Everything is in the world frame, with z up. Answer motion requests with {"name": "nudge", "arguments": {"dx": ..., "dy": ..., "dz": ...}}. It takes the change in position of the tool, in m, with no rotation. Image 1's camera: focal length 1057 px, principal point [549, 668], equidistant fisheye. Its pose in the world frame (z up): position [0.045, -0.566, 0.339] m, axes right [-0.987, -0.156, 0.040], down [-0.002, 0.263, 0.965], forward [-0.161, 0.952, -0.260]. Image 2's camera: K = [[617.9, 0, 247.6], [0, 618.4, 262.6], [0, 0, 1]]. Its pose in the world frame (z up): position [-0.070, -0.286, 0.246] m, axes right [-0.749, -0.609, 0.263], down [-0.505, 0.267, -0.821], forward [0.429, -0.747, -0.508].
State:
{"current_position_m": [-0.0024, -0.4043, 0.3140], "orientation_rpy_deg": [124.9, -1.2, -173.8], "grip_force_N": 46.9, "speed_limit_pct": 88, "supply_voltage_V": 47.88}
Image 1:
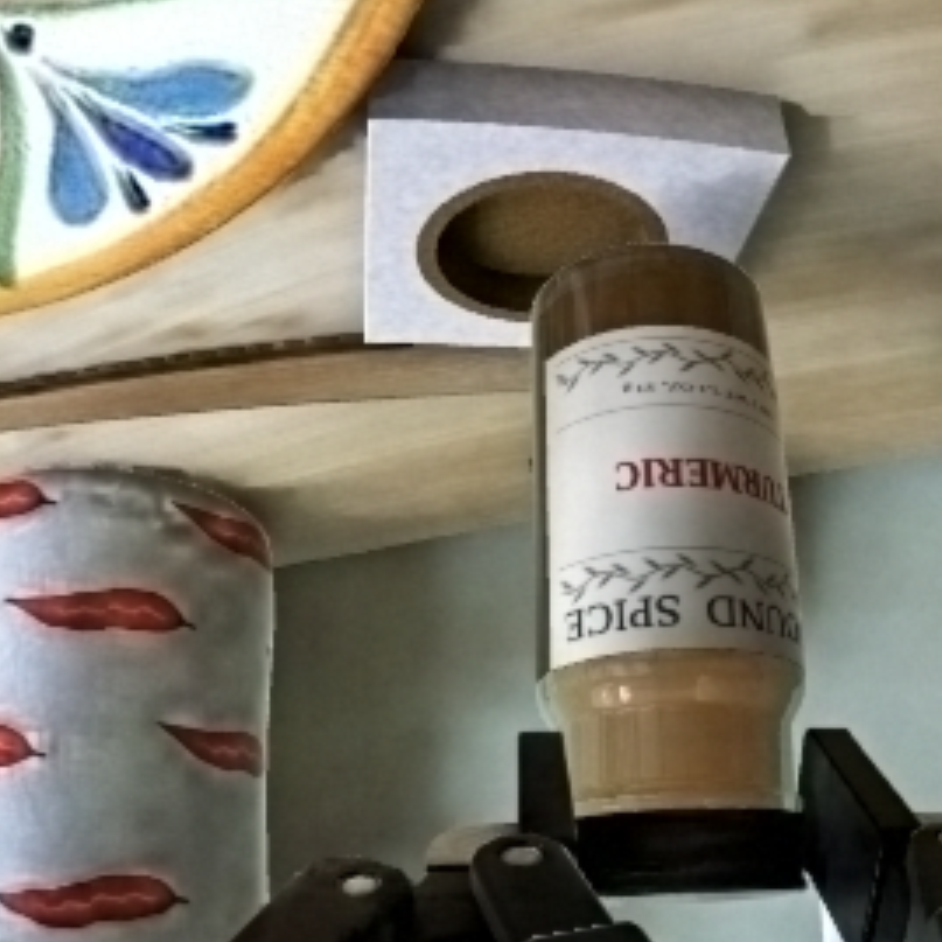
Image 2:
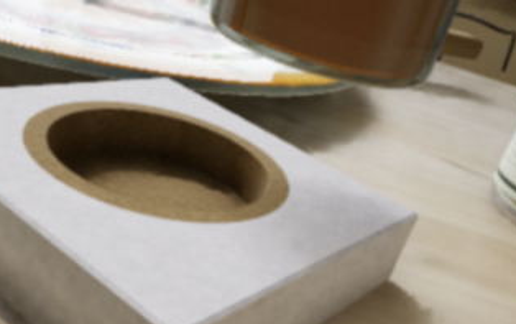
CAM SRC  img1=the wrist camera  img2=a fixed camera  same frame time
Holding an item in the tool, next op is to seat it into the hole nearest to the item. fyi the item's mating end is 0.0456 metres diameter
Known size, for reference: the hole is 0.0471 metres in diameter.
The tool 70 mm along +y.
{"name": "nudge", "arguments": {"dx": 0.0000, "dy": 0.0700, "dz": 0.0000}}
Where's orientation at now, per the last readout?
[124.9, -1.2, -173.8]
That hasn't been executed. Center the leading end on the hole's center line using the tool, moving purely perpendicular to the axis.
{"name": "nudge", "arguments": {"dx": 0.0166, "dy": 0.0203, "dz": 0.0000}}
